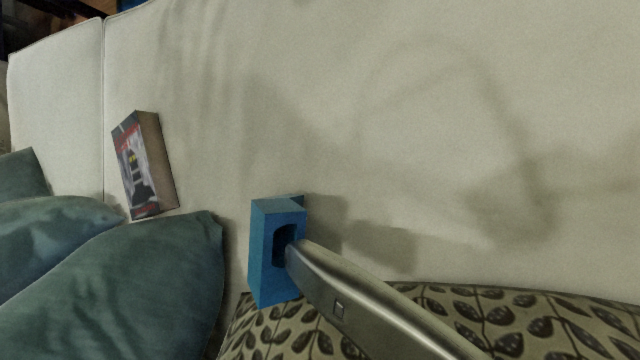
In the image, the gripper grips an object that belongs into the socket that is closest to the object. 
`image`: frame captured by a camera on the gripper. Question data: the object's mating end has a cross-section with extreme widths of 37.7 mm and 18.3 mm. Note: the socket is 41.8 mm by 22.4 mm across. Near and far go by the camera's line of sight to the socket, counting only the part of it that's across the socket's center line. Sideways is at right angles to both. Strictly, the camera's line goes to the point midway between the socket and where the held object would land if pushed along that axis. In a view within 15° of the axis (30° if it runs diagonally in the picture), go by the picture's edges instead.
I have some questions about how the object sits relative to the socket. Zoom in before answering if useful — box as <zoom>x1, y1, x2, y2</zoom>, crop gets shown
<zoom>200, 110, 450, 360</zoom>
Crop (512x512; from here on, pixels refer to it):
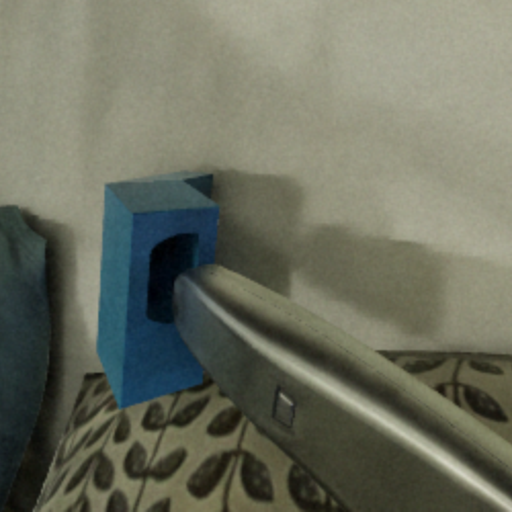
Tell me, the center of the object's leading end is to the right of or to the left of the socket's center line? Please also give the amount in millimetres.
0.4 mm right
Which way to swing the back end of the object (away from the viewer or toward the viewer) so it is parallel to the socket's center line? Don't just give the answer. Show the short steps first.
Leading end at (181, 289)
50 mm back along its center line: (261, 358)
If it were straight, that would be at (239, 359)
The difference has a component of 17.3 px away from the viewer
At about 2.02 px/mm, that's 17.3 / 2.02 = 8.6 mm
Its back end leans asin(8.6 / 50) = 10° that way, so its leading end points toward the viewer
Final answer: Toward
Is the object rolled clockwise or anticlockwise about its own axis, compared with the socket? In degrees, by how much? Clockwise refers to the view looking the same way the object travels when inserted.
2 degrees anticlockwise
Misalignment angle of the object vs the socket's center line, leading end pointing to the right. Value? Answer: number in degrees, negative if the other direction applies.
-7
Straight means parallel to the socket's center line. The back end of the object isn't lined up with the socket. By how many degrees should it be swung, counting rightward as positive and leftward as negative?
-7°
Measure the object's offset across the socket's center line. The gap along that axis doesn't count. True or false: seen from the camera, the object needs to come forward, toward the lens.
True
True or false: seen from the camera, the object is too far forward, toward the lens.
False
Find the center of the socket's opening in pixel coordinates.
(173, 279)
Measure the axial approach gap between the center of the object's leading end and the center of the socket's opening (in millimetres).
2.4
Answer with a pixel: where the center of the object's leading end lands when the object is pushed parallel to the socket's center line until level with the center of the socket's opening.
(179, 286)
